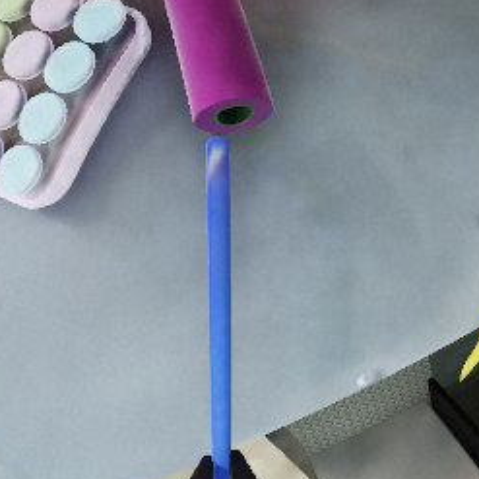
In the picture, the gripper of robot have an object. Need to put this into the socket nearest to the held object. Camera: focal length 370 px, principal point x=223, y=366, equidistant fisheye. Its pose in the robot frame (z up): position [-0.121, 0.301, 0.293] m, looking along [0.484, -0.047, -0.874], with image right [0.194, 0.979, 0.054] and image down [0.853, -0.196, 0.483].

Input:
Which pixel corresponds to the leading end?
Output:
x=218, y=136

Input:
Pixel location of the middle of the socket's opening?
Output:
x=234, y=116

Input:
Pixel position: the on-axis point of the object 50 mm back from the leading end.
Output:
x=220, y=333

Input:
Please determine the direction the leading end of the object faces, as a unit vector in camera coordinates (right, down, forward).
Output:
[-0.01, -0.94, -0.35]

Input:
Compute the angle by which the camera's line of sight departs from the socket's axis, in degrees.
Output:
64°

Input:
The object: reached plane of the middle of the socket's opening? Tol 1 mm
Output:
no

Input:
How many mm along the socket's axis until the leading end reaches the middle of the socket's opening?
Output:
6.7 mm

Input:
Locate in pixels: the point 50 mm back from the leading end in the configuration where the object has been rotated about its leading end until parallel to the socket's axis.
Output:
x=260, y=335

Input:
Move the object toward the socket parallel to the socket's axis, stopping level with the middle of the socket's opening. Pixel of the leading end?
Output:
x=212, y=113

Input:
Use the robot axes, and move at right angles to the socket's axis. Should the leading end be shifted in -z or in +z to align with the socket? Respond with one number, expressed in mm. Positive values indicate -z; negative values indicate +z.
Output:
3.4

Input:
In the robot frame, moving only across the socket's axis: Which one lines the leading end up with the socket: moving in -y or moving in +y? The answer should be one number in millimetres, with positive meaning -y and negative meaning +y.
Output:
-5.5

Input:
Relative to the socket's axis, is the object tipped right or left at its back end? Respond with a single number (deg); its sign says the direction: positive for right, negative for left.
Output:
-12

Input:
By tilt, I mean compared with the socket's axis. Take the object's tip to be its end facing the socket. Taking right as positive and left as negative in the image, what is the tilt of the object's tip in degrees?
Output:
12°

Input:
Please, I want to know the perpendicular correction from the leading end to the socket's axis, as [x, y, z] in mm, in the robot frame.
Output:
[1.0, 5.5, -3.4]

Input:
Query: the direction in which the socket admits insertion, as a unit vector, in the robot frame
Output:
[-0.96, 0.00, -0.29]

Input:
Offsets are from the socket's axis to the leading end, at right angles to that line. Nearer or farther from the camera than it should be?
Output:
nearer

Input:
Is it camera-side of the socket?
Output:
Yes.

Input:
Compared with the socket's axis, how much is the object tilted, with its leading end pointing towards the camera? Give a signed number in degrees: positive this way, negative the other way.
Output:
7

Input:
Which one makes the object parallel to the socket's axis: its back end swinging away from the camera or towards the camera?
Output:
towards
